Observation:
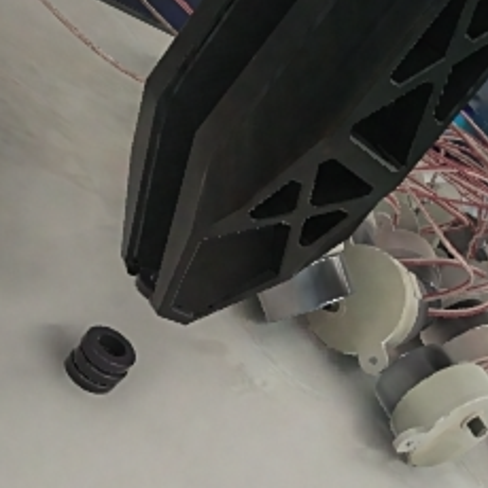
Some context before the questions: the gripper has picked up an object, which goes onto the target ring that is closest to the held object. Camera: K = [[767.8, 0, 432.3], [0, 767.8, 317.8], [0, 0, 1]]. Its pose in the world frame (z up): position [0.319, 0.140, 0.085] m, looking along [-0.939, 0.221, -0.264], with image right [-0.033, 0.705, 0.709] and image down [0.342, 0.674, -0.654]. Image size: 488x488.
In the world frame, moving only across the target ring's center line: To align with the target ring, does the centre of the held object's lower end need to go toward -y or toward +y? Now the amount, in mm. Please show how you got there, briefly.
Move to the right ≈ 0.0 mm, along [-0.05, 1.00, 0.00]
Move further from the camera ≈ 0.4 mm, along [-1.00, -0.05, 0.00]
y: 0.0 × 1.0 + 0.4 × -0.05 = 0.0 mm
So: 0.0 mm
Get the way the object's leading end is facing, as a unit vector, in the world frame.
[-0.05, 0.23, -0.97]
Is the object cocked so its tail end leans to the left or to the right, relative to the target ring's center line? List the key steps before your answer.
Leading end at [161, 292]
10 mm back along its center line: [186, 244]
If it were straight, that would be at [199, 252]
The difference has a component of 14.6 px to the left
At about 6.34 px/mm, that's 14.6 / 6.34 = 2.3 mm
Its tail end leans asin(2.3 / 10) = 13° that way, so its leading end points to the right
So: Left
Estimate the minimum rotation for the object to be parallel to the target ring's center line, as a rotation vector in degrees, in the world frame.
[-13, -3, 0]
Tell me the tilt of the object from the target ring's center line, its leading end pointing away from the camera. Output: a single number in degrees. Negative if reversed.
2
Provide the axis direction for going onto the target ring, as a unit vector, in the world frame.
[0.00, 0.00, -1.00]
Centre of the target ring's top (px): [112, 345]
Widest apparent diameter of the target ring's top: 57 px
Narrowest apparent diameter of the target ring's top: 30 px
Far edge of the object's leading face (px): [171, 282]
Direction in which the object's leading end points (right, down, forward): [-0.53, 0.77, 0.35]
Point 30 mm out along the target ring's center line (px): [222, 226]
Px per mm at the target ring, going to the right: 6.0
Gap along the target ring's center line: 14.0 mm
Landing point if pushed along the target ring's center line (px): [112, 346]
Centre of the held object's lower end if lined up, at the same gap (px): [162, 291]
